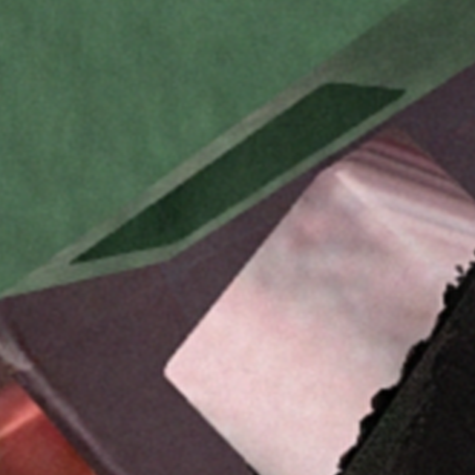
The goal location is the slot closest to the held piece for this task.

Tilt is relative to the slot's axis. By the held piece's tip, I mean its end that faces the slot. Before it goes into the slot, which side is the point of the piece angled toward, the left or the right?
It's angled toward the left.
